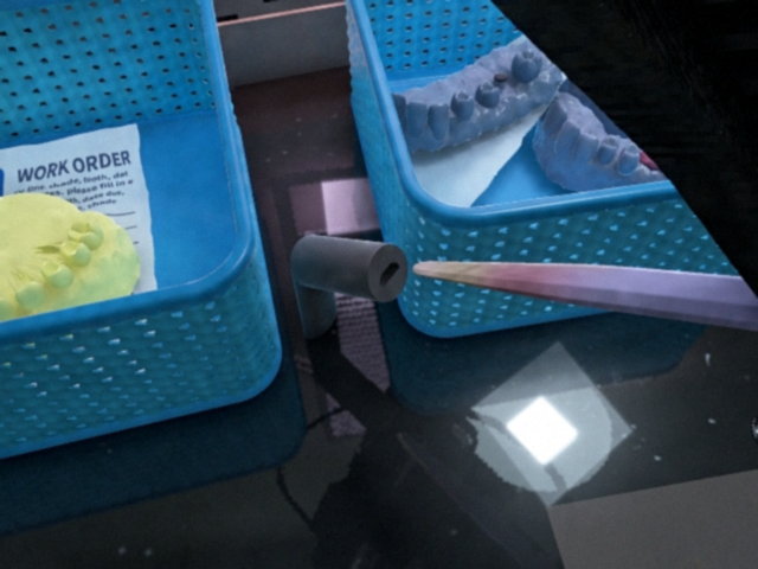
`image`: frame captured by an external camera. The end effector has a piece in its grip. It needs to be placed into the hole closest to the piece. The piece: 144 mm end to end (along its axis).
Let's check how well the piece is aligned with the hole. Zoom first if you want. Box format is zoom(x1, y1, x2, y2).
zoom(320, 160, 520, 360)
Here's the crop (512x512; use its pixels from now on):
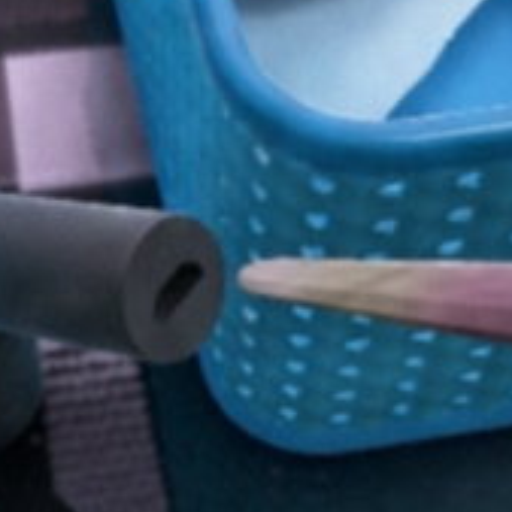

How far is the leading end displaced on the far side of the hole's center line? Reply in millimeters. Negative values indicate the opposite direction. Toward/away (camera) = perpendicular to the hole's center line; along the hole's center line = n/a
-1.7

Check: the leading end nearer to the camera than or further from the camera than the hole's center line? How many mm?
nearer, 1.7 mm

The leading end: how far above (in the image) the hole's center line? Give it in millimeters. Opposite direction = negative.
+2.4

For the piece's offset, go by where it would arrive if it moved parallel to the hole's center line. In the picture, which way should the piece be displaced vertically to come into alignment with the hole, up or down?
Down

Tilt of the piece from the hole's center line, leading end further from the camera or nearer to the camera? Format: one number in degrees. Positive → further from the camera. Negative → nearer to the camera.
+1

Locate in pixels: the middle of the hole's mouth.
(175, 289)

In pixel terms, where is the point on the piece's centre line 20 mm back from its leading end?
(427, 293)

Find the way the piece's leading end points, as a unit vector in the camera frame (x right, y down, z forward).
[-0.70, -0.10, 0.71]

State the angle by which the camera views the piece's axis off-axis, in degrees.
48 deg

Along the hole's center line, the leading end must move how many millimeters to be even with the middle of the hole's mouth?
9.4 mm

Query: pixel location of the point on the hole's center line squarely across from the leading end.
(250, 301)

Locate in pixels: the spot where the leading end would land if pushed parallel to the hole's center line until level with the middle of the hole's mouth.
(167, 262)
